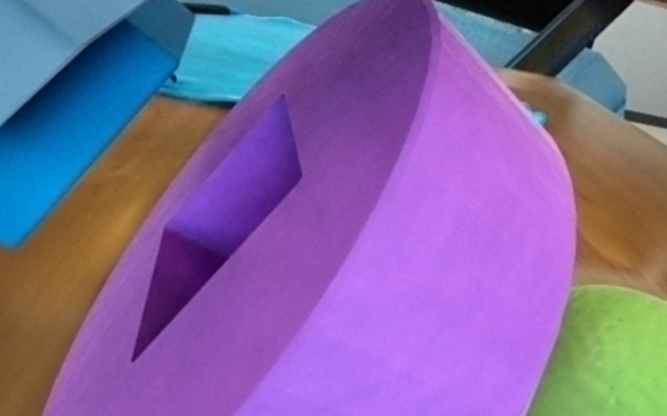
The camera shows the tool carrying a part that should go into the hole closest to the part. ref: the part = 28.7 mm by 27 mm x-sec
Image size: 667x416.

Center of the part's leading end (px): [121, 115]
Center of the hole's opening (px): [219, 207]
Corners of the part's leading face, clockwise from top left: [198, 16], [182, 64], [14, 253], [81, 149]
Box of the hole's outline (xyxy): [129, 92, 303, 366]
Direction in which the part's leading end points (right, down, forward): [0.62, 0.54, 0.57]
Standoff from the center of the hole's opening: 15.8 mm
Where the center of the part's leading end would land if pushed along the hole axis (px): [233, 184]
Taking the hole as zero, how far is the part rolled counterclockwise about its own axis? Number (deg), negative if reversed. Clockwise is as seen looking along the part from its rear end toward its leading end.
1
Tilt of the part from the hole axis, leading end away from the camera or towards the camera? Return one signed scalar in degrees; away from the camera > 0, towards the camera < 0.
1
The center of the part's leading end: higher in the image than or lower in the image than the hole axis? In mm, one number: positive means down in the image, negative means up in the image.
-3.6
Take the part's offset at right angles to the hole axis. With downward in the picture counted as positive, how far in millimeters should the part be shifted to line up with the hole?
+3.6 mm
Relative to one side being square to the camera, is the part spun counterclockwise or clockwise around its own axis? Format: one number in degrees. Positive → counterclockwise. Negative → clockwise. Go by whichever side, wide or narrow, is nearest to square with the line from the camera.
-21
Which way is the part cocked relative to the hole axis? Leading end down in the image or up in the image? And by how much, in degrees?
1 deg down
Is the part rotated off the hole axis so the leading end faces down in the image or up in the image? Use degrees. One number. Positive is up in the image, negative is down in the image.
-1
